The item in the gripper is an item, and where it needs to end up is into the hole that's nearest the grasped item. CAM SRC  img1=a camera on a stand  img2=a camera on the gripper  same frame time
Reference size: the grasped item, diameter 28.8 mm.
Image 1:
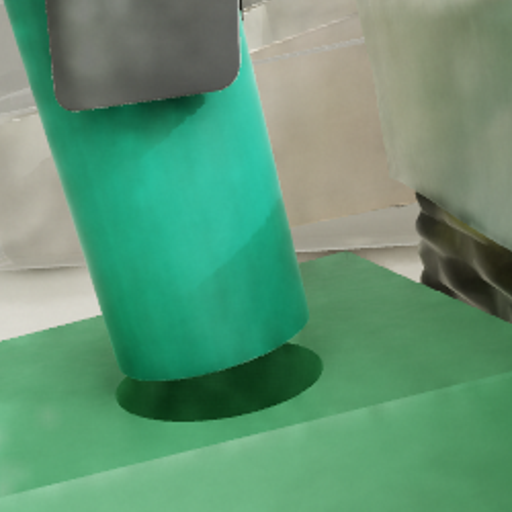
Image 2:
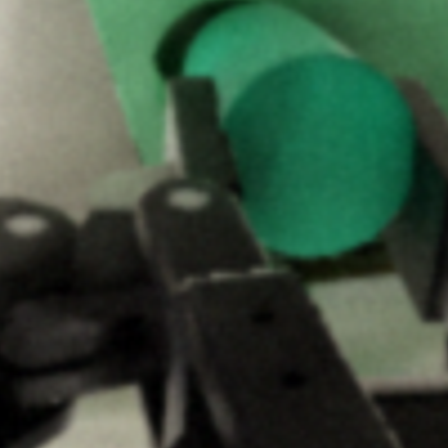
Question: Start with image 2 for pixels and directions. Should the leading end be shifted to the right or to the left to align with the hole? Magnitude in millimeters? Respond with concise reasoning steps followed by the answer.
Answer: Leading end at (257, 78), hole at (229, 72)
Gap along the axis ≈ 3.9 mm
Pushed straight in, it lands at (255, 72)
Its miss has a component of 25.2 px to the right
Scale that way ≈ 5.16 px/mm
Offset = 25.2 / 5.16 = 4.9 mm
So: left, 4.9 mm

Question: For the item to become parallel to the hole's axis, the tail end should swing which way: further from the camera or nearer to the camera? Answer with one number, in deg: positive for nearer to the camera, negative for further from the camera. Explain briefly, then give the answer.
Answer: Leading end at (257, 78)
50 mm back along its center line: (305, 140)
If it were straight, that would be at (293, 179)
The difference has a component of 31.7 px nearer to the camera
At about 6.28 px/mm, that's 31.7 / 6.28 = 5.0 mm
Its tail end leans asin(5.0 / 50) = 6° that way, so its leading end points further from the camera
So: -6

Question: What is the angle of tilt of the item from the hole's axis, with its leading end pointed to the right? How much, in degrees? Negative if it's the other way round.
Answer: -4

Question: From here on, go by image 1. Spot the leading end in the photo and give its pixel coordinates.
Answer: (211, 341)

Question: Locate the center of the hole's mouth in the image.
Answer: (215, 377)

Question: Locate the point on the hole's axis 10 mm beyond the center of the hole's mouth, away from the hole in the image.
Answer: (206, 314)

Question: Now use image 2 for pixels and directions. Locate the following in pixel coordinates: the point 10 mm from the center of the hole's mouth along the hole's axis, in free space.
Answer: (233, 88)

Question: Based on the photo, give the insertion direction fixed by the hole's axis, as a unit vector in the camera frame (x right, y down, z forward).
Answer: [0.06, -0.24, 0.97]

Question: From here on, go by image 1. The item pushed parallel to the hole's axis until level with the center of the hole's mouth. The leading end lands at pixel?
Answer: (214, 365)

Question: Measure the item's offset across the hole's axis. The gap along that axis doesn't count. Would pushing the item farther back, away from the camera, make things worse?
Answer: Yes

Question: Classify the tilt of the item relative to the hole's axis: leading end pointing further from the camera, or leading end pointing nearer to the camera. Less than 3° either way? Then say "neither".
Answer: neither

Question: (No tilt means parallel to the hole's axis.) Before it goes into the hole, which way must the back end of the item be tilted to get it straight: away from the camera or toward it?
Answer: The back end must be tilted 2° toward the camera.
